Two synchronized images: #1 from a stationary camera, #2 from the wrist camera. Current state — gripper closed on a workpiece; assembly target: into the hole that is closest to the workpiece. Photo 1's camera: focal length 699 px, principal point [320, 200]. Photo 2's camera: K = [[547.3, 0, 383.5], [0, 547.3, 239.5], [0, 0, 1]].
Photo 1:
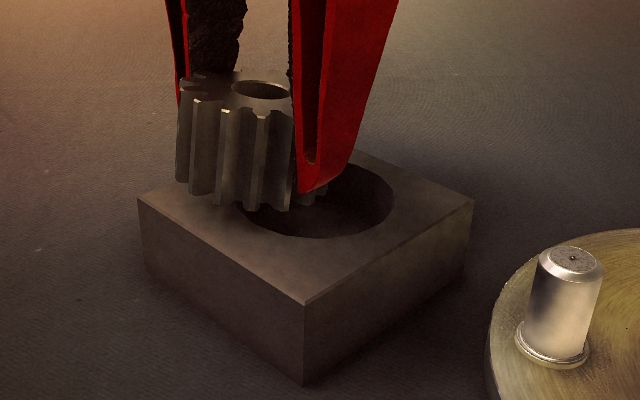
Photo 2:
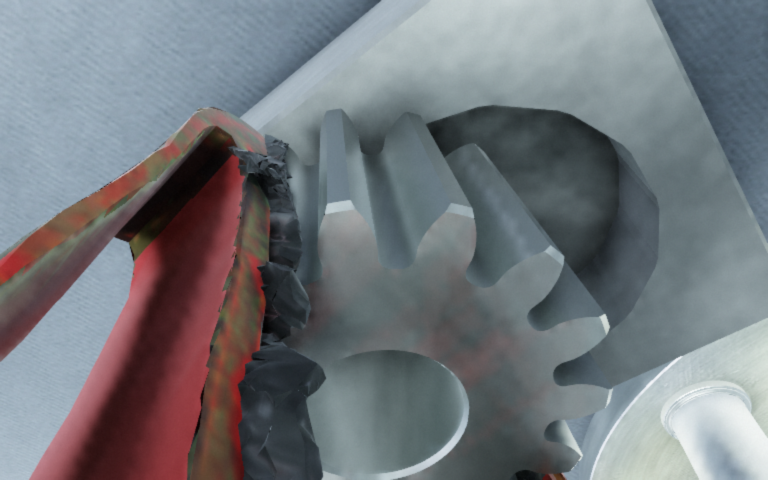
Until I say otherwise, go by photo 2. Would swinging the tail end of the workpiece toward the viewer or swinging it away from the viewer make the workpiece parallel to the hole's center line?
away
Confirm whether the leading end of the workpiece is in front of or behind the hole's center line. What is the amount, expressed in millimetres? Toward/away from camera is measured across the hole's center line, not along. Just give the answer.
4.1 mm in front
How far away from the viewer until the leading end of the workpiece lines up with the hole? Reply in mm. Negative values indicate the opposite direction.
4.1
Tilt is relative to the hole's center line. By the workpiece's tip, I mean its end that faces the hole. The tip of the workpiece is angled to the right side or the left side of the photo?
It is angled to the left side.
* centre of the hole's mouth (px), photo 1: [314, 194]
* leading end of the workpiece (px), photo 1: [252, 178]
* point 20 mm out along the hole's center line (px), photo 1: [316, 129]
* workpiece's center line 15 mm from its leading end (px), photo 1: [257, 127]
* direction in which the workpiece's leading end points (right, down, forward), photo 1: [-0.14, 0.89, 0.43]
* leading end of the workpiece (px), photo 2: [362, 268]
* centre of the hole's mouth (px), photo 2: [490, 264]
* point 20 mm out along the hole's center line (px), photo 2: [517, 370]
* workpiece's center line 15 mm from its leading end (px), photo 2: [371, 343]
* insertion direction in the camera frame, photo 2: [0.02, -0.53, 0.85]
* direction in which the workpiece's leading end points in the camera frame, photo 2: [-0.09, -0.47, 0.88]
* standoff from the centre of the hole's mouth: 4.7 mm
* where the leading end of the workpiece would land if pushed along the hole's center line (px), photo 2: [364, 249]
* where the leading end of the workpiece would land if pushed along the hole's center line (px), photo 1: [252, 193]
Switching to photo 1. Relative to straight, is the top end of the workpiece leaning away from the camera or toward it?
It leans 4 degrees away from the camera.
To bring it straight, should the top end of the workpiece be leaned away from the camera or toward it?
Lean it 4 degrees toward the camera.
